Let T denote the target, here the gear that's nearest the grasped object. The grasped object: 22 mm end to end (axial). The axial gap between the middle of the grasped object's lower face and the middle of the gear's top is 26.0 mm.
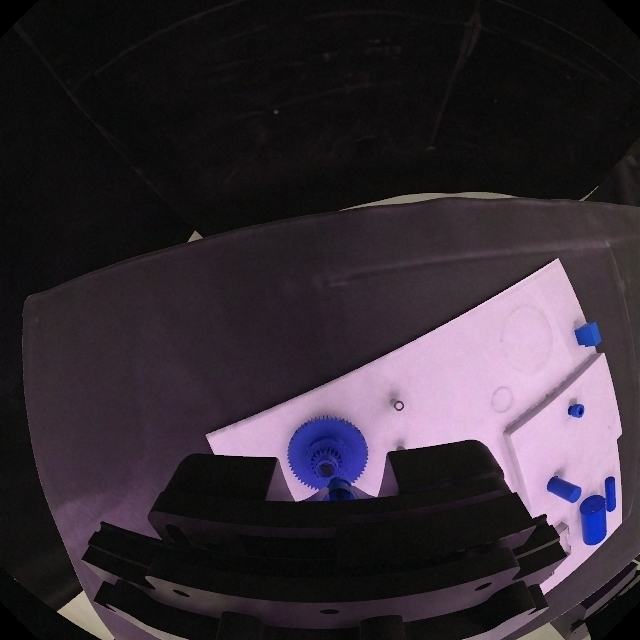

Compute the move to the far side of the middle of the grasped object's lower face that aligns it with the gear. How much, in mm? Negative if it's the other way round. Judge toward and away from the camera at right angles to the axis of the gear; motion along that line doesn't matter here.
-1.5

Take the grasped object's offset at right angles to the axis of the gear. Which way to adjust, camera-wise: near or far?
Near.

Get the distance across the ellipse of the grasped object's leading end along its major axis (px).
25 px

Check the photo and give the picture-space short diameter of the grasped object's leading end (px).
21 px

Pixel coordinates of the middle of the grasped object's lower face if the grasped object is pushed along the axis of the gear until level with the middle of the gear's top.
[338, 472]

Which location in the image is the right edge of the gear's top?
[337, 469]

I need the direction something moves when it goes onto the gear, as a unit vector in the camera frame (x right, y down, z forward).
[0.04, 0.16, 0.99]

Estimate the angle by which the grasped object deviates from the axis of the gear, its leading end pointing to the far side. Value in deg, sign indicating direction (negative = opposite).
-3

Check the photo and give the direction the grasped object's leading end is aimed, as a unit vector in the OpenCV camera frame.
[0.06, 0.10, 0.99]

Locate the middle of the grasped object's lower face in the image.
[339, 487]

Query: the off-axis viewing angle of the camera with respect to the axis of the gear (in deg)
20°

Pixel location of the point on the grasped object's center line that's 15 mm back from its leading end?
[339, 499]

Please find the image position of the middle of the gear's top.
[326, 470]

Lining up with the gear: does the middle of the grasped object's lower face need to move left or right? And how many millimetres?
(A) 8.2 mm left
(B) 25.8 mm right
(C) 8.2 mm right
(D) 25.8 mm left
A

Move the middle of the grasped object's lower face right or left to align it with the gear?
left

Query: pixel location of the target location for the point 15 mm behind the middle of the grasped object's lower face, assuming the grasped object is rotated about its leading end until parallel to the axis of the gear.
[340, 497]
